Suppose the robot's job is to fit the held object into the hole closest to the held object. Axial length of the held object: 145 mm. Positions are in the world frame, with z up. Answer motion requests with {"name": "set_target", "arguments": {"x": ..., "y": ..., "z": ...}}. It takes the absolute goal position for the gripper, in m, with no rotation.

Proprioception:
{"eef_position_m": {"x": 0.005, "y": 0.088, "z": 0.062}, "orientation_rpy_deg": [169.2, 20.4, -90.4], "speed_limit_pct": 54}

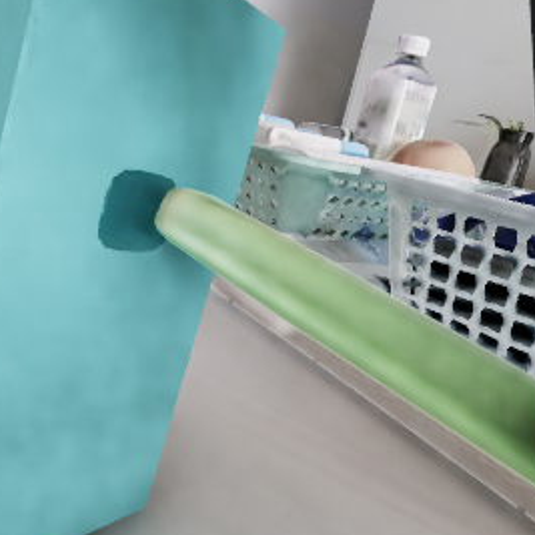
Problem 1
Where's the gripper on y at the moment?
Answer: 0.088 m
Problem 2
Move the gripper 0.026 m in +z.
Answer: {"name": "set_target", "arguments": {"x": 0.005, "y": 0.088, "z": 0.088}}
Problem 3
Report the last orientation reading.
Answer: [169.2, 20.4, -90.4]
